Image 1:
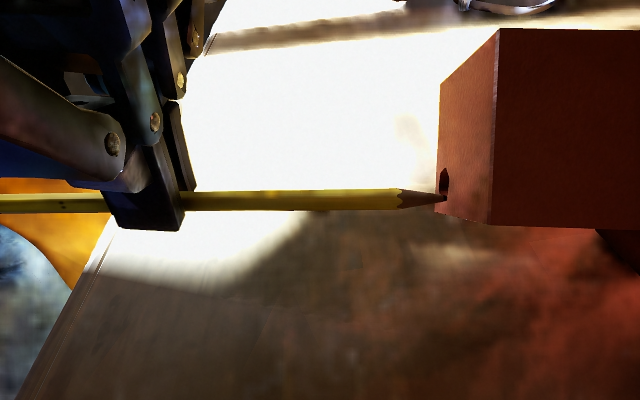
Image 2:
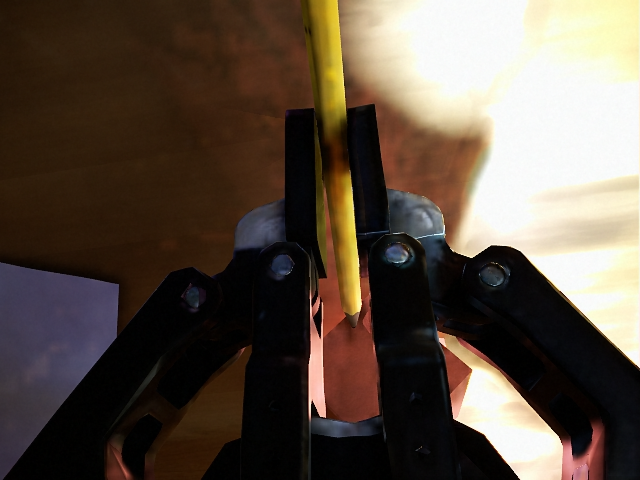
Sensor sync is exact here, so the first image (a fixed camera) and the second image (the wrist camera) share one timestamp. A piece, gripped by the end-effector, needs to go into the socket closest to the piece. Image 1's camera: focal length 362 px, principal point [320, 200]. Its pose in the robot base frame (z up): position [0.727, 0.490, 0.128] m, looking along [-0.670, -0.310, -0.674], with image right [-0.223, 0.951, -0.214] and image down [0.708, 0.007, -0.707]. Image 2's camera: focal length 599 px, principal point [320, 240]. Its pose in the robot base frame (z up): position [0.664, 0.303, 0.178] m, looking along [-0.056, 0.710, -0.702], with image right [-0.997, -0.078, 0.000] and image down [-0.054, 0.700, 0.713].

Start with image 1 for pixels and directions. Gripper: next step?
Swing the piece's tail end 3° toward the top of the picture and 3° toward the viewer, pivoting on its leading end. Move the piece 4.8 mm toward the top of the picture and 8.6 mm away from the viewer. Then slide it straight in.
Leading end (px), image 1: [447, 198]
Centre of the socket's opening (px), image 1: [443, 184]
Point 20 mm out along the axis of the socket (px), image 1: [387, 182]
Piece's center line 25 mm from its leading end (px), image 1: [372, 199]
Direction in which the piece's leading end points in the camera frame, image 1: [1.00, -0.01, -0.09]
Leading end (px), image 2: [353, 326]
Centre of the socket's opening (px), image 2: [377, 321]
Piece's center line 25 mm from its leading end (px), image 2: [350, 293]
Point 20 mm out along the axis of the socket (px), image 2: [376, 298]
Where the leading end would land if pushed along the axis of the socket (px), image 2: [353, 327]
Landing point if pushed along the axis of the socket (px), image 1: [451, 198]
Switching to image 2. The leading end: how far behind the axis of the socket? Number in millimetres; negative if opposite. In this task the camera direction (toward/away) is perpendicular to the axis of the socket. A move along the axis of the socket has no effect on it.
-1.9
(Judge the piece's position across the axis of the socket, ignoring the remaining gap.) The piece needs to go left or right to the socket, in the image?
Right
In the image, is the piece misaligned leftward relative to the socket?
Yes
